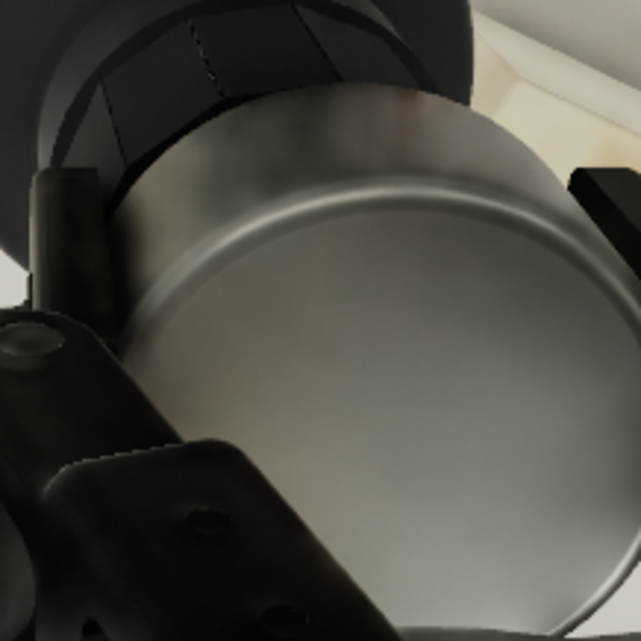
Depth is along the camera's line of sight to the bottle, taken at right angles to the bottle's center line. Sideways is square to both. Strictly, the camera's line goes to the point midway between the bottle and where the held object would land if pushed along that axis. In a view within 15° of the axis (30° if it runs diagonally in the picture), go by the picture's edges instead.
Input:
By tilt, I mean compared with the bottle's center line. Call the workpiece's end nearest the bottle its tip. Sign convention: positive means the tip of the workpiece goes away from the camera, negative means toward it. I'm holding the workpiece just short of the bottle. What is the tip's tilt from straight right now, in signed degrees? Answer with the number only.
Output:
6
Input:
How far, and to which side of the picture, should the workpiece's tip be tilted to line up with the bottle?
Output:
4° to the left
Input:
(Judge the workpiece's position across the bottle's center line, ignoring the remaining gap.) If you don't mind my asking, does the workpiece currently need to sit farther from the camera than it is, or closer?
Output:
closer
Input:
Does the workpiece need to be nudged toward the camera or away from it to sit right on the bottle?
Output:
Toward it
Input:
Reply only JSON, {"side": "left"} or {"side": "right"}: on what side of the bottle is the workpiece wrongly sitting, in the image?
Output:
{"side": "right"}
